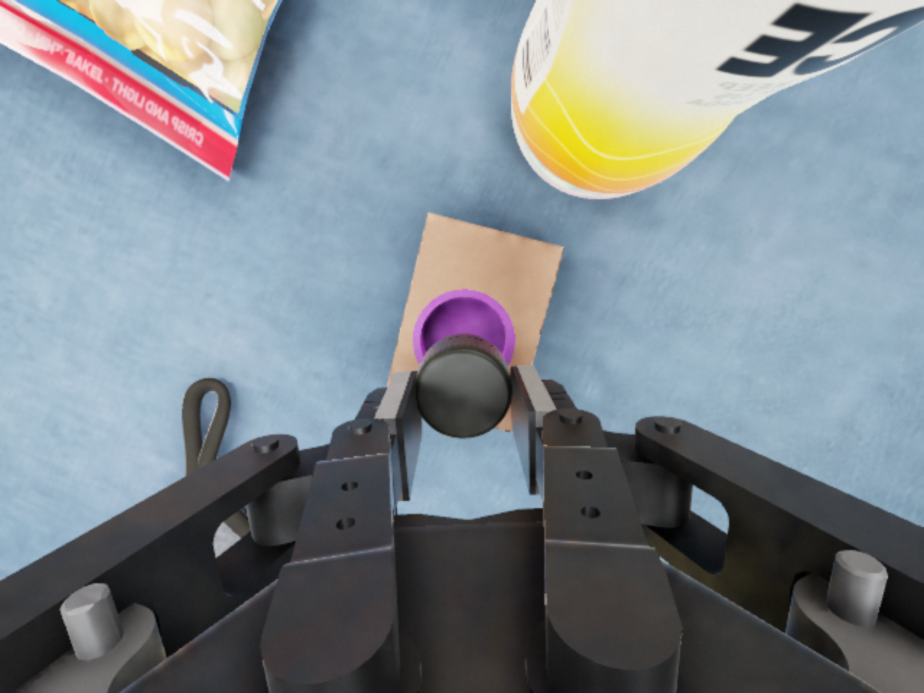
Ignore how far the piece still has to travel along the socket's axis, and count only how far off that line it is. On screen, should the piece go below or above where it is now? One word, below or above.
above

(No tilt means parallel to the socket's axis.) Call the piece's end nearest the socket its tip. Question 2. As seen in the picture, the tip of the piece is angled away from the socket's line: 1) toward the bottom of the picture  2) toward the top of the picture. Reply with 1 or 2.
2
